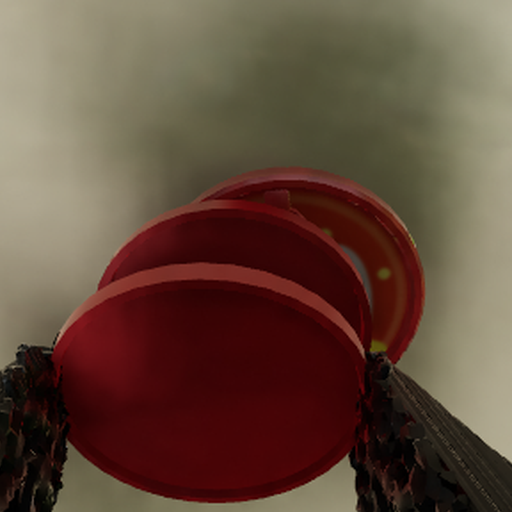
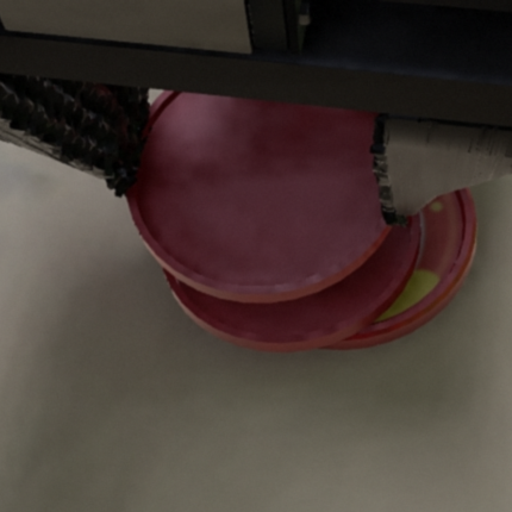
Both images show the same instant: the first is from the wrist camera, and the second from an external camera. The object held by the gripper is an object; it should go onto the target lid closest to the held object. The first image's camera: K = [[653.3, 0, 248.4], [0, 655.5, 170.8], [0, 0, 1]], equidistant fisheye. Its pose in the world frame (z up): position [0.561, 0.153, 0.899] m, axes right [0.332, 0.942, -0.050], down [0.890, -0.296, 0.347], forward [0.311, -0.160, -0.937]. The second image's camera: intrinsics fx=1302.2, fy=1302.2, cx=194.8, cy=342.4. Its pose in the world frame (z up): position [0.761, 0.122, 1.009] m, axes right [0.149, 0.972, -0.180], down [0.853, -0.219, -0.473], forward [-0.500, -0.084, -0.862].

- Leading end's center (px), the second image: (265, 177)
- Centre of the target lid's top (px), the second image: (287, 226)
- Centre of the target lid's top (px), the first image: (230, 338)
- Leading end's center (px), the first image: (209, 390)
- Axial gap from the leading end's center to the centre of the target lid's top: 15 mm
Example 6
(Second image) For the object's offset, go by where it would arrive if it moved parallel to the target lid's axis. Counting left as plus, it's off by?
2 mm
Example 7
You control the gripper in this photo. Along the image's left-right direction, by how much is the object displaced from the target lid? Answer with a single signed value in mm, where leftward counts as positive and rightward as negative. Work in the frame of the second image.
+2 mm
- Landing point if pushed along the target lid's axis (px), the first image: (218, 336)
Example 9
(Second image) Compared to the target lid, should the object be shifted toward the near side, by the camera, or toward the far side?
Toward the near side, 1 mm.
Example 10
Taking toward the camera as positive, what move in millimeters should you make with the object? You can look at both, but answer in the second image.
1 mm
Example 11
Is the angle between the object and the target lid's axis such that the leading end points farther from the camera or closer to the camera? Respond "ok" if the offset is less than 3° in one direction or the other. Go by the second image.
Farther
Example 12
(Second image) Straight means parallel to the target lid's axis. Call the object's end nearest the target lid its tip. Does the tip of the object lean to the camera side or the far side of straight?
It leans to the far side, by 7°.
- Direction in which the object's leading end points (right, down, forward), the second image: [0.15, 0.37, 0.92]
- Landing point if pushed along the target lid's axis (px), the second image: (276, 224)
